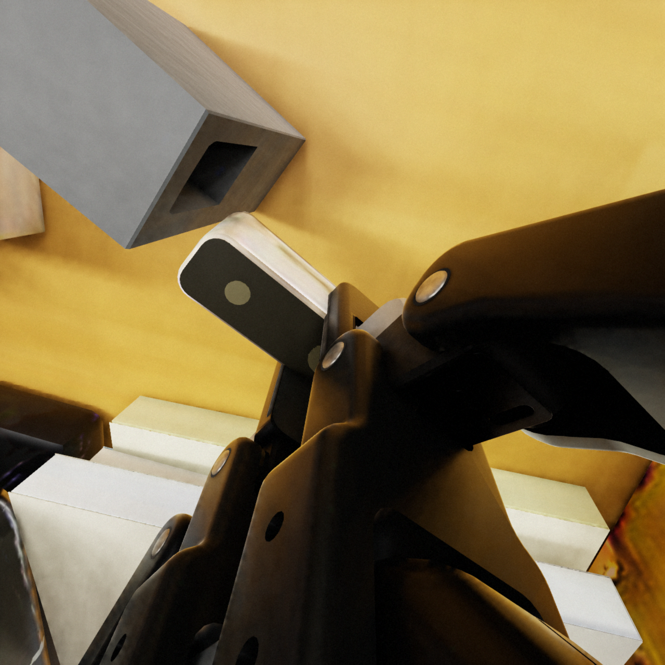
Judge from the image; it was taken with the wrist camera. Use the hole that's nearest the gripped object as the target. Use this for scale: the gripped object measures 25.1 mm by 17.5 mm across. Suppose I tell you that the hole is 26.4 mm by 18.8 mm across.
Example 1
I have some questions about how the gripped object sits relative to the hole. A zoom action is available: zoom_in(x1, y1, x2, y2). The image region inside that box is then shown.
zoom_in(0, 50, 410, 460)
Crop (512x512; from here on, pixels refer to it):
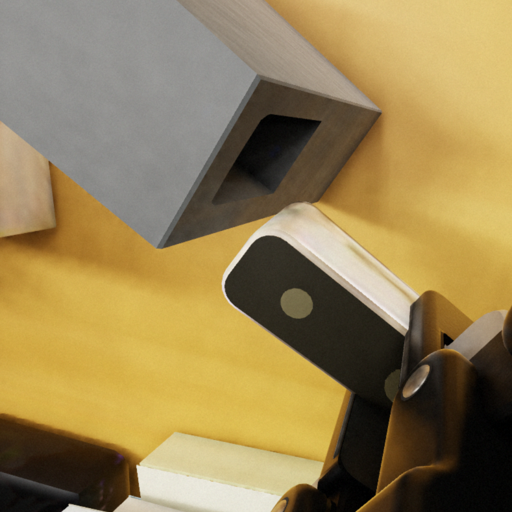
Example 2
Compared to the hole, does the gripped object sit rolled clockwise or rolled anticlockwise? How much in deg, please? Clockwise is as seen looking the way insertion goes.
Clockwise, 3°
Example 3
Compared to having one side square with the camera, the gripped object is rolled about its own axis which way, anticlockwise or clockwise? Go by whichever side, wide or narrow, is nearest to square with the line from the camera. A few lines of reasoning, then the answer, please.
Across its leading end, its midline runs from (235, 265) to (278, 207)
Square to the camera, that would run from (231, 267) to (280, 206)
So it's rolled about 22° anticlockwise
=> Anticlockwise
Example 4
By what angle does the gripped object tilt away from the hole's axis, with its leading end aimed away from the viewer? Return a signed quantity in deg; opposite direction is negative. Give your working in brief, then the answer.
If it were straight, the gripped object would be seen about 76° from end-on
It's seen about 86° from end-on
Its tail end leans 86 - 76 = 10° away from the viewer, so its leading end points toward the viewer
=> -10
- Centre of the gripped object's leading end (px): (256, 237)
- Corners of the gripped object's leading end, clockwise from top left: (259, 222), (293, 196), (254, 248), (211, 287)
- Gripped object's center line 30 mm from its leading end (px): (378, 333)
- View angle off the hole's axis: 72°
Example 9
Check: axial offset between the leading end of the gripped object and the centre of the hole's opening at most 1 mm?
No
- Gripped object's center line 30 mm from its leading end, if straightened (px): (377, 341)
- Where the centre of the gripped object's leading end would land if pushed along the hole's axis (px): (224, 210)
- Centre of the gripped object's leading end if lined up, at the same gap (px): (300, 187)
